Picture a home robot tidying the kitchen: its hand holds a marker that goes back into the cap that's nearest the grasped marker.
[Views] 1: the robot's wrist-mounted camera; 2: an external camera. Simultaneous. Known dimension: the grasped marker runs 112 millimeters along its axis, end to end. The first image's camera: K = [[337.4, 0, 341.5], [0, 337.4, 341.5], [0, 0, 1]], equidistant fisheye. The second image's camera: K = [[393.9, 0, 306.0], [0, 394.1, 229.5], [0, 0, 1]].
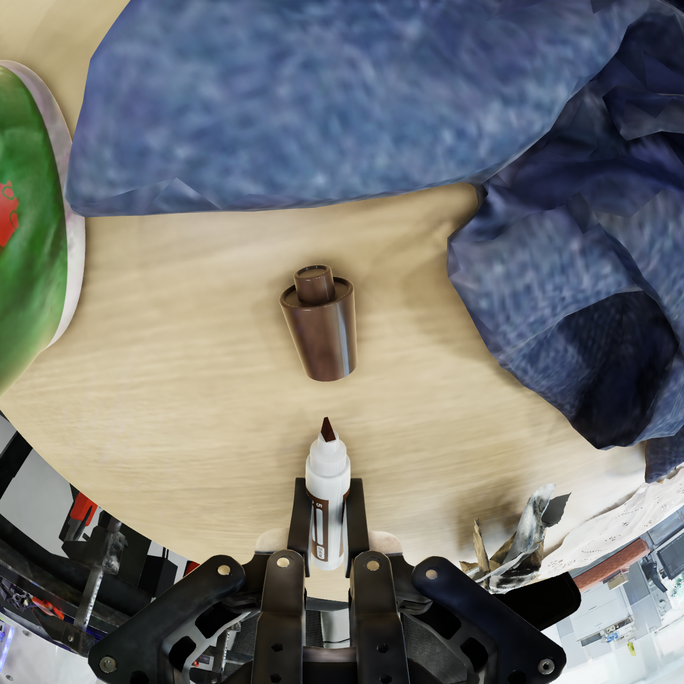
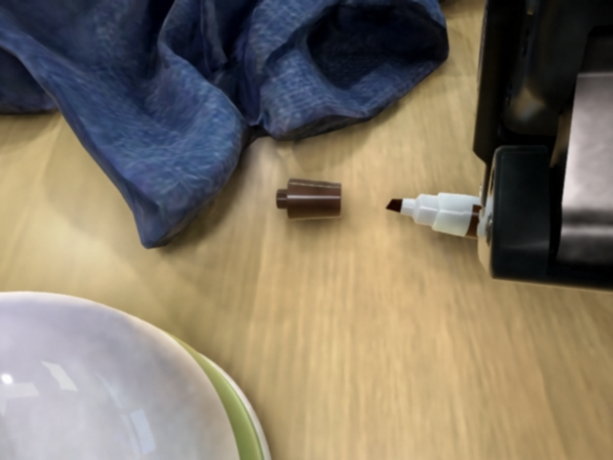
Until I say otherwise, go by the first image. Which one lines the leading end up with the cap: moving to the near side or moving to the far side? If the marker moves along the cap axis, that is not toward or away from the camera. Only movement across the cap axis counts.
Far side

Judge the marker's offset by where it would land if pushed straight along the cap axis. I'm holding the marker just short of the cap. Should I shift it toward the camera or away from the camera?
I should shift it away from the camera.

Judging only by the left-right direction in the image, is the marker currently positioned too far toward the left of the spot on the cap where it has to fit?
Yes

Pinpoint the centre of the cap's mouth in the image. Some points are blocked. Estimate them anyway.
(330, 364)

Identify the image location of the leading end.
(328, 421)

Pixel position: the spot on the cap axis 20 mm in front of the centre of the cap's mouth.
(340, 413)

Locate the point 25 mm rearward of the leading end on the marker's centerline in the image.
(327, 468)

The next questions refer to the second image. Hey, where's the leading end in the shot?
(386, 204)

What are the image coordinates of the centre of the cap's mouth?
(340, 199)

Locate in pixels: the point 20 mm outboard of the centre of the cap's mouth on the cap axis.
(386, 200)

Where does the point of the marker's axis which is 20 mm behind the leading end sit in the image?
(434, 212)

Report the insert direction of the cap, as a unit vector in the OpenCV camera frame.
[-1.00, -0.03, 0.09]

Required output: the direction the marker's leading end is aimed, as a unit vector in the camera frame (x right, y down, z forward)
[-0.97, -0.17, 0.19]

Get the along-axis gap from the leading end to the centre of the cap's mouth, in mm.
19.5

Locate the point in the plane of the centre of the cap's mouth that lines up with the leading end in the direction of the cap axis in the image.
(340, 203)

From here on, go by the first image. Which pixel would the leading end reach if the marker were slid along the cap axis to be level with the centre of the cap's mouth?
(316, 373)

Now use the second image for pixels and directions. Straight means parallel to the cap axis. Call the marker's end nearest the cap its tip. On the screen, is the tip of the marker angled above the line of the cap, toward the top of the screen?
Yes
